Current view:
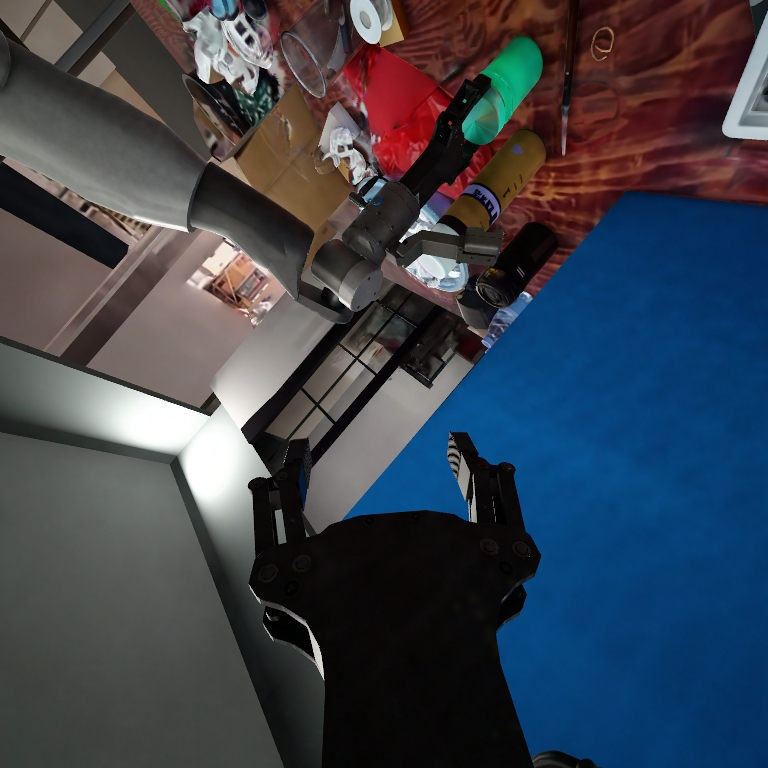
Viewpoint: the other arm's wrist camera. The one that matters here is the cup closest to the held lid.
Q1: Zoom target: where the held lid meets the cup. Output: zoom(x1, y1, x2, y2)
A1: zoom(440, 50, 550, 160)
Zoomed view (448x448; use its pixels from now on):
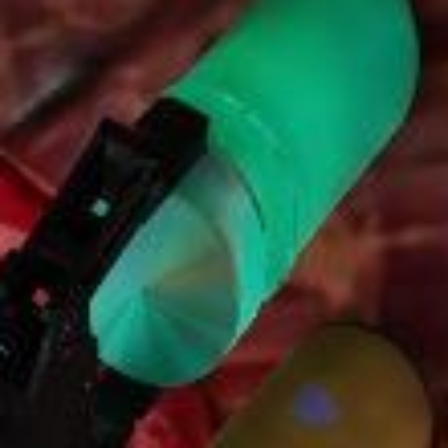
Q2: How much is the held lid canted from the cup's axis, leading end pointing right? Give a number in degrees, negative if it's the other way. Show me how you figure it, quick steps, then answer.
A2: Leading end at [169, 249]
10 mm back along its center line: [151, 274]
If it were straight, that would be at [149, 273]
The difference has a component of 2.9 px right
At about 3.48 px/mm, that's 2.9 / 3.48 = 0.8 mm
Its tail end leans asin(0.8 / 10) = 5° that way, so its leading end points left
Answer: -5
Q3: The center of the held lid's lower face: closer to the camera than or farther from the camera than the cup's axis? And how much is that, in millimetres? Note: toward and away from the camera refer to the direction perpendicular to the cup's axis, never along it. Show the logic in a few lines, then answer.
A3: Leading end at [169, 249], cup at [190, 227]
Gap along the axis ≈ 9.1 mm
Pushed straight on, it lands at [188, 226]
Its miss has a component of 0.8 px farther from the camera
Scale that way ≈ 2.66 px/mm
Offset = 0.8 / 2.66 = 0.3 mm
Answer: 0.3 mm farther
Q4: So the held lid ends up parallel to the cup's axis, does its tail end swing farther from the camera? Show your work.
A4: If it were straight, the held lid would be seen about 51° from end-on
It's seen about 48° from end-on
Its tail end leans 51 - 48 = 3° closer to the camera, so its leading end points farther from the camera
Answer: yes
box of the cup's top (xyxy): [113, 118, 272, 325]
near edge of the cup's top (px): [246, 162]
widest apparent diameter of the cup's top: 216 px
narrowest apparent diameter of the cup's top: 149 px
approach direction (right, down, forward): [0.65, -0.76, 0.01]
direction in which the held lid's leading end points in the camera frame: [0.57, -0.82, 0.04]
